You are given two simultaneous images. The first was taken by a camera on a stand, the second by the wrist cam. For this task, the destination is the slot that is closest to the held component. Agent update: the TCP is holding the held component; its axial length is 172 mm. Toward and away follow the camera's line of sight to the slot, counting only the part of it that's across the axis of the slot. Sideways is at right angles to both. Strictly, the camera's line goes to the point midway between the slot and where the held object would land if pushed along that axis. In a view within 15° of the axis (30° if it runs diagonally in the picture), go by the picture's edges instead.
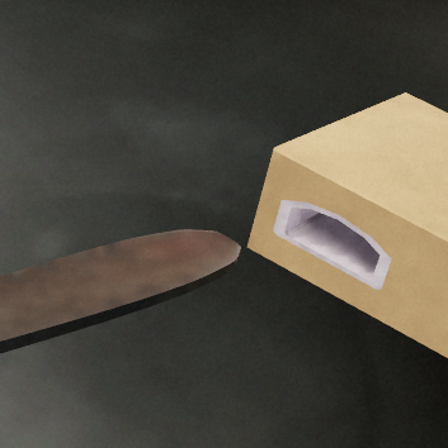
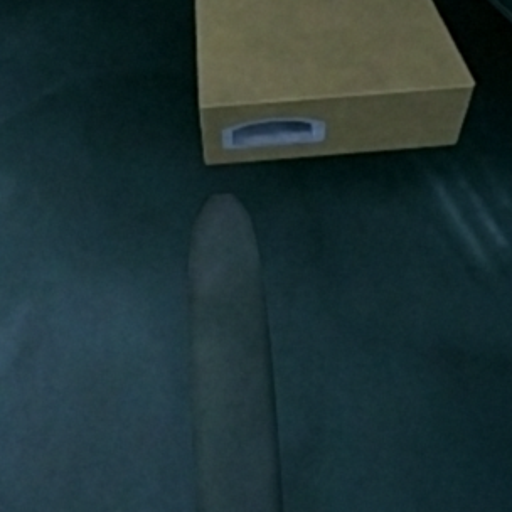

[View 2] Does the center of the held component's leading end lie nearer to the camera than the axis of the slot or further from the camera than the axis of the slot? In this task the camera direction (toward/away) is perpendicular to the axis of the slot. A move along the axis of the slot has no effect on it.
further
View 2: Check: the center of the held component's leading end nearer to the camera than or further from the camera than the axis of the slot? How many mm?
further, 1.7 mm
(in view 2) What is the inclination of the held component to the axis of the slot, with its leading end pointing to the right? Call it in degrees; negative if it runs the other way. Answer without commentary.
0
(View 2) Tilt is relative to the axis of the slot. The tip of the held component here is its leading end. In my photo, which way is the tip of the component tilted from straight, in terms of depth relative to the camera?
Away from the camera
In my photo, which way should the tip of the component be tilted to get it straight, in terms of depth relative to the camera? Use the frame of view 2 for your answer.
Toward the camera
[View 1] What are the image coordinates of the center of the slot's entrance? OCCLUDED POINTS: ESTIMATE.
[332, 238]
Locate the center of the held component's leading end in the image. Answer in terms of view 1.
[224, 242]
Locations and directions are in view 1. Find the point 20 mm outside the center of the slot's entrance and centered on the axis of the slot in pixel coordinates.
[248, 290]
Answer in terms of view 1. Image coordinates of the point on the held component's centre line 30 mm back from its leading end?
[67, 289]
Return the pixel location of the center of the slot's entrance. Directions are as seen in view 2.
[273, 132]
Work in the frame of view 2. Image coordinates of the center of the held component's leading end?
[220, 198]
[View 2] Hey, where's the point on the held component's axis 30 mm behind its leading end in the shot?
[232, 404]
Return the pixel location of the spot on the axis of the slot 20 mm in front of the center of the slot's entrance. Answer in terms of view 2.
[291, 243]
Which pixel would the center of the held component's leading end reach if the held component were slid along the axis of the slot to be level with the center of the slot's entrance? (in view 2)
[217, 143]
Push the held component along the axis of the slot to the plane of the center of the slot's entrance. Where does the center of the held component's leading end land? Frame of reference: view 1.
[269, 219]
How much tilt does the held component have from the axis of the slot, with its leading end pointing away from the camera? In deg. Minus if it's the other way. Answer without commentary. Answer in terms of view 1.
8
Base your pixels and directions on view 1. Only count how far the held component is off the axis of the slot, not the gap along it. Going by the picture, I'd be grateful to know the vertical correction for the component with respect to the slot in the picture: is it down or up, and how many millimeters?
Down, 6.8 mm
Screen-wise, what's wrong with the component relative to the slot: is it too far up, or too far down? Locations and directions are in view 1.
It's too far up on the screen.
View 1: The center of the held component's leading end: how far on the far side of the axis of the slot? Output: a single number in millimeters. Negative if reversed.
7.9
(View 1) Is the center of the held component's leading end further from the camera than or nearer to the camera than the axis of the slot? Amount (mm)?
further, 7.9 mm
